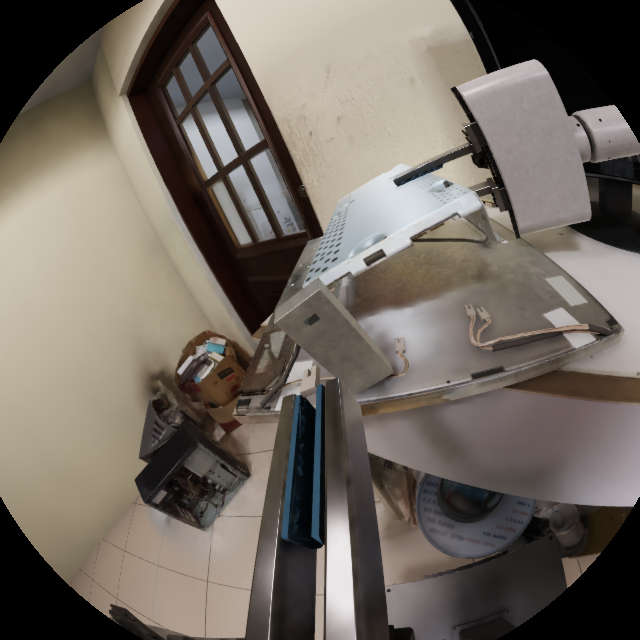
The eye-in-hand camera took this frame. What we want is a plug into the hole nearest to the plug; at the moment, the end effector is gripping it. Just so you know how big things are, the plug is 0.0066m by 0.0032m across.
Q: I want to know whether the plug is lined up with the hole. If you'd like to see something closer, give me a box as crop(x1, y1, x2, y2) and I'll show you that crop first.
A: crop(250, 280, 370, 400)
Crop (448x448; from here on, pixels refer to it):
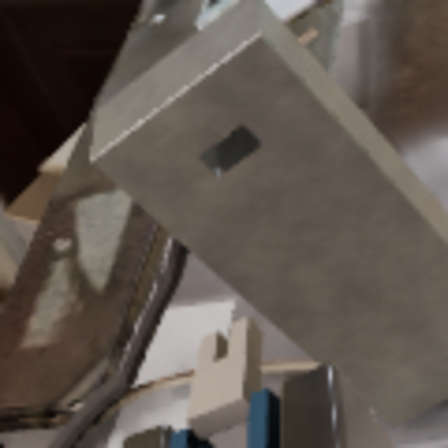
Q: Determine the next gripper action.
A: Swing the plug's back end 6° right and 7° farther from the camera, pivoting on its leading end. Twist it 7° counterclockwise, as seen from its back end. Move the plug 0.0011 m right and 0.0053 m closer to the camera. Then slide it straight in.
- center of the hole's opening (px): (230, 151)
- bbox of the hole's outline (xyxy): [197, 124, 263, 177]
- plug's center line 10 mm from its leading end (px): (224, 398)
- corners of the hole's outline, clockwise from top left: (197, 157), (243, 124), (263, 145), (217, 177)
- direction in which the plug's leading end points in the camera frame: [0.05, -0.44, 0.90]
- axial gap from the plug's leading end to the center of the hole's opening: 0.0280 m
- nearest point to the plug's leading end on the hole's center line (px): (240, 299)
